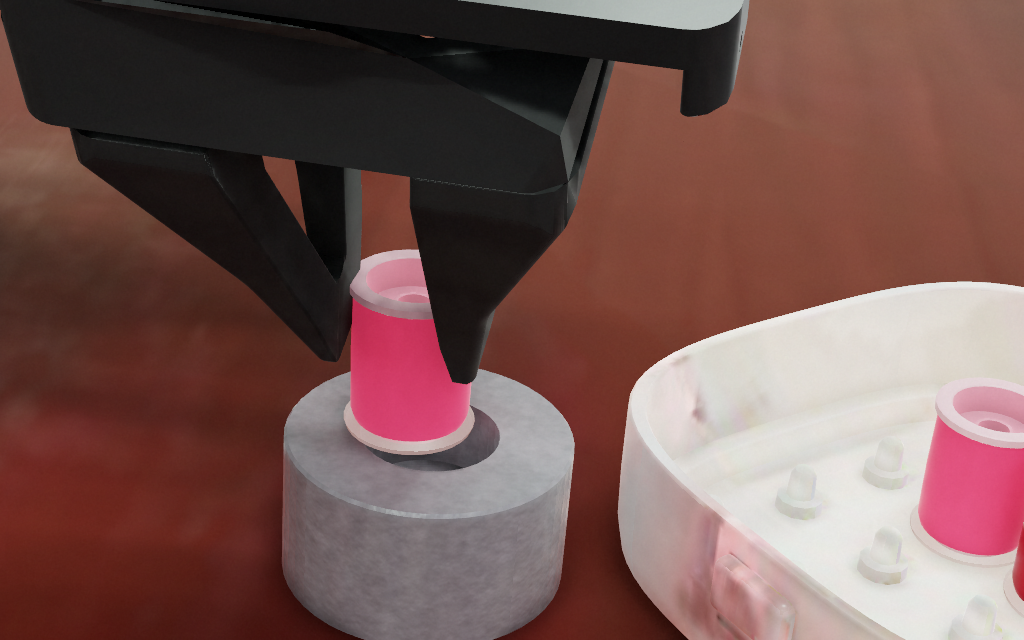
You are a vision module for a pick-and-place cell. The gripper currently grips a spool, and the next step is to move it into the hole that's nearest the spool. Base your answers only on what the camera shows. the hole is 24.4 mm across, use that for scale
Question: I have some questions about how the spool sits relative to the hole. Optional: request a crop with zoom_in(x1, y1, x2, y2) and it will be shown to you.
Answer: zoom_in(230, 280, 520, 570)
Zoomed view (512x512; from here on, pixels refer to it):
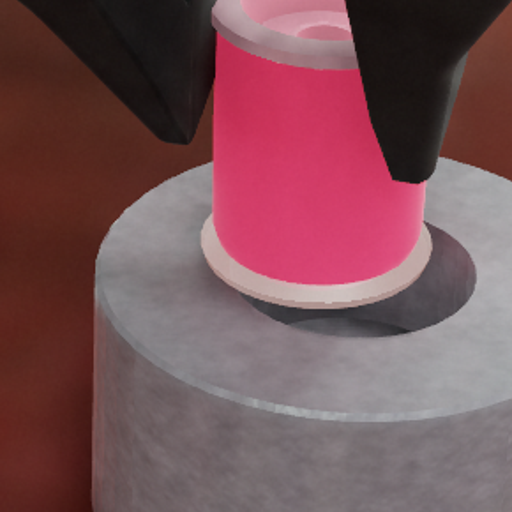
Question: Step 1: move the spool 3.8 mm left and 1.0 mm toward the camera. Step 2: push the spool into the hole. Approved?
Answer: No. That move goes the wrong way. Shift the spool 3.8 mm right and 1.0 mm toward the camera. Then push it straight in.
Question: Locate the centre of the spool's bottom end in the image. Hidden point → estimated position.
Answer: (316, 248)
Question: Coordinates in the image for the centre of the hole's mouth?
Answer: (353, 269)
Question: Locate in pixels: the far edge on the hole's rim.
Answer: (356, 206)
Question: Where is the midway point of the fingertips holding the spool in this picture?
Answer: (309, 113)
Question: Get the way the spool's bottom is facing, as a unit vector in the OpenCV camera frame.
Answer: [-0.07, 0.88, 0.47]
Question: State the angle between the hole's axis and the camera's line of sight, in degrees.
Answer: 58 degrees
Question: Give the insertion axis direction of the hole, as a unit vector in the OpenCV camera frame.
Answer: [-0.07, 0.88, 0.47]
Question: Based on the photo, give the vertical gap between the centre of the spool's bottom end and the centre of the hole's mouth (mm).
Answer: 1.6 mm
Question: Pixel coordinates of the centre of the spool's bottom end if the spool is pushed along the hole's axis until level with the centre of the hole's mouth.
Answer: (315, 262)
